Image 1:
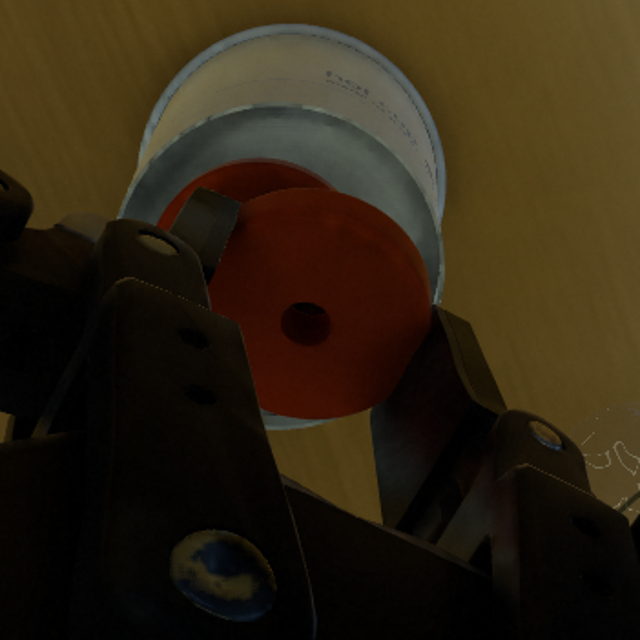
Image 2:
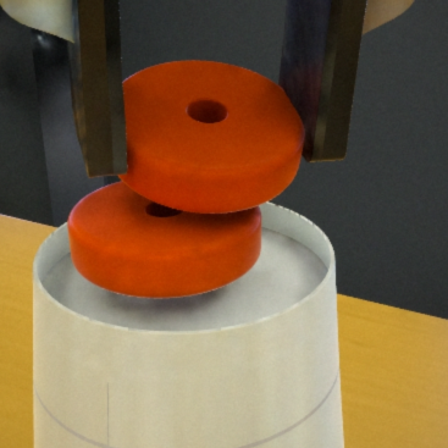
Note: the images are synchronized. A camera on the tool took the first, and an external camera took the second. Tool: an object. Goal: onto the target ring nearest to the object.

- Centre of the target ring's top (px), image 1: [257, 274]
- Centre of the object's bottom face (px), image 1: [313, 290]
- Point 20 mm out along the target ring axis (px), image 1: [249, 305]
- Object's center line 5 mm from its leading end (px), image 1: [309, 307]
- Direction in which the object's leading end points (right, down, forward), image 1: [0.07, -0.44, 0.90]
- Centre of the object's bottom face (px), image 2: [203, 153]
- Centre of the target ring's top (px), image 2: [165, 207]
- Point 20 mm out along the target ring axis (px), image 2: [160, 106]
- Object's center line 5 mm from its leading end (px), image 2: [205, 132]
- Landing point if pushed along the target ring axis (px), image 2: [204, 195]
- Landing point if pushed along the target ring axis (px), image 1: [313, 277]

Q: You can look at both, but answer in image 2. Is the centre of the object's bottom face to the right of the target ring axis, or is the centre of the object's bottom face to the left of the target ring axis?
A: Right

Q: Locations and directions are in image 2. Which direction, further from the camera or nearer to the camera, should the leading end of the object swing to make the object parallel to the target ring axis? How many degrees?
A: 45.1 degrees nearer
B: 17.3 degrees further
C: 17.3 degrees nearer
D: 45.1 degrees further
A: C

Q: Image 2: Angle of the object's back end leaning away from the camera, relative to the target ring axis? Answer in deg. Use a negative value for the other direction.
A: -17.3

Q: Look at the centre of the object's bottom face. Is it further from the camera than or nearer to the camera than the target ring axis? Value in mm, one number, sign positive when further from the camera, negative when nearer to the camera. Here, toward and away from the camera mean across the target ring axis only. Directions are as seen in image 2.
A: 5.3

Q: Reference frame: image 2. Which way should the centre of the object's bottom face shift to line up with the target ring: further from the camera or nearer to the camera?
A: Nearer

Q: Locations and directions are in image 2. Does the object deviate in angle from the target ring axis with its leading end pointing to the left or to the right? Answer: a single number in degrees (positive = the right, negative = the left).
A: -5.1

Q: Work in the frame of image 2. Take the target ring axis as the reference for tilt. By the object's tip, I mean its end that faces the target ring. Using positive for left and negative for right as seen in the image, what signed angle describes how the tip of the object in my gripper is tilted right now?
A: 5.1°
